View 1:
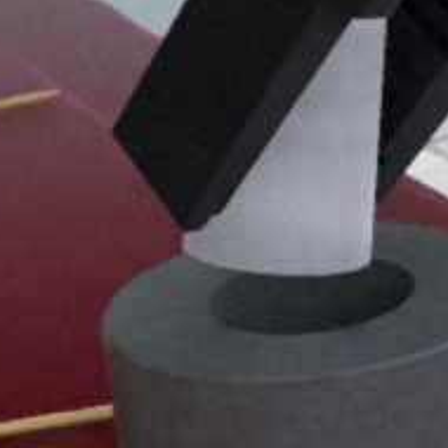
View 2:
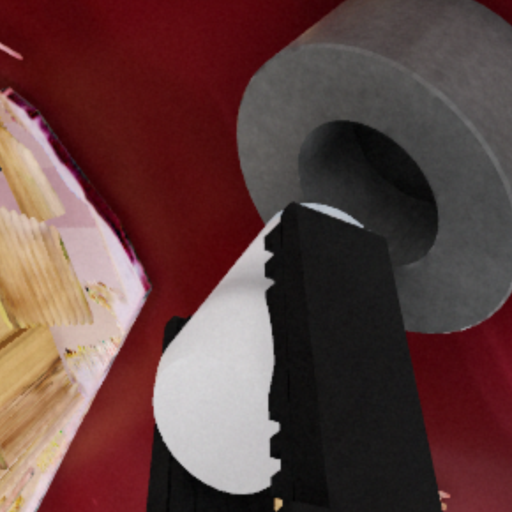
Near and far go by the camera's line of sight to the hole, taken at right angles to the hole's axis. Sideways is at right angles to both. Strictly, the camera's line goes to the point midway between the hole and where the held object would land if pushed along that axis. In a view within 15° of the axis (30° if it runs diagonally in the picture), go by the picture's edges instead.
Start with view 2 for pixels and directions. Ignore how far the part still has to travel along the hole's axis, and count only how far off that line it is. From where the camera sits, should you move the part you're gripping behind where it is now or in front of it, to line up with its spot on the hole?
In front

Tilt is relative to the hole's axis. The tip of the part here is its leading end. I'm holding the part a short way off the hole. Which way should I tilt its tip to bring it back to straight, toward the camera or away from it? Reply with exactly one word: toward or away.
toward

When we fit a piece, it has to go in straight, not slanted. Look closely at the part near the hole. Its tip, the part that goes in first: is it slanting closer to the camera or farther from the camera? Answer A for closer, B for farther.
B

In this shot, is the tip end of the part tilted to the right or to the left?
It's tilted to the left.

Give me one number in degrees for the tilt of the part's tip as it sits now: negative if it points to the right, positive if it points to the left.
+4°

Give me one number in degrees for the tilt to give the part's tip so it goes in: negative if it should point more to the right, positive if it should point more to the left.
-4°
